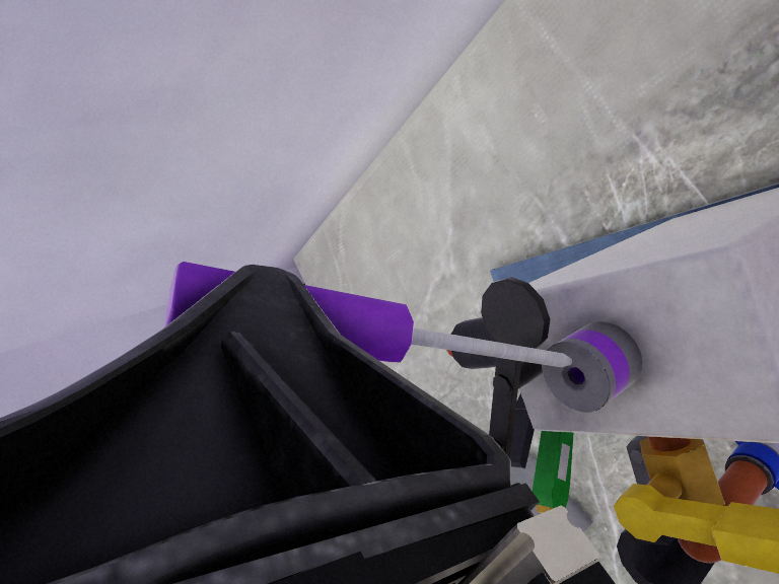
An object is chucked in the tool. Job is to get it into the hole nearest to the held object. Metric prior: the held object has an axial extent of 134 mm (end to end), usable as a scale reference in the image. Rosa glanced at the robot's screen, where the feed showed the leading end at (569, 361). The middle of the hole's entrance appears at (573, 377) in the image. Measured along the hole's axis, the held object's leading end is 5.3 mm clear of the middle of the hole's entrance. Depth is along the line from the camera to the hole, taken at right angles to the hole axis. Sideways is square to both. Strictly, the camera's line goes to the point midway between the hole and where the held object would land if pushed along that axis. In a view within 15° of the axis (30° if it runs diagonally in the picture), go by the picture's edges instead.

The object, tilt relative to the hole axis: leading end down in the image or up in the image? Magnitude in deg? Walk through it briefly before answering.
Leading end at (569, 361)
50 mm back along its center line: (455, 343)
If it were straight, that would be at (476, 421)
The difference has a component of 76.8 px up in the image
At about 3.31 px/mm, that's 76.8 / 3.31 = 23.2 mm
Its rear end leans asin(23.2 / 50) = 28° that way, so its leading end points down in the image
Answer: 28 deg down
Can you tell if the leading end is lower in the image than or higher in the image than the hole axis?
higher
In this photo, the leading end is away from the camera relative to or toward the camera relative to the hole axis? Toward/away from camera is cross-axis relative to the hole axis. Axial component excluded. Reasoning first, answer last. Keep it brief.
Leading end at (569, 361), hole at (573, 377)
Gap along the axis ≈ 5.3 mm
Pushed straight in, it lands at (577, 356)
Its miss has a component of 16.0 px toward the camera
Scale that way ≈ 2.11 px/mm
Offset = 16.0 / 2.11 = 7.6 mm
Answer: toward
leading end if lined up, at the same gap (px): (565, 383)
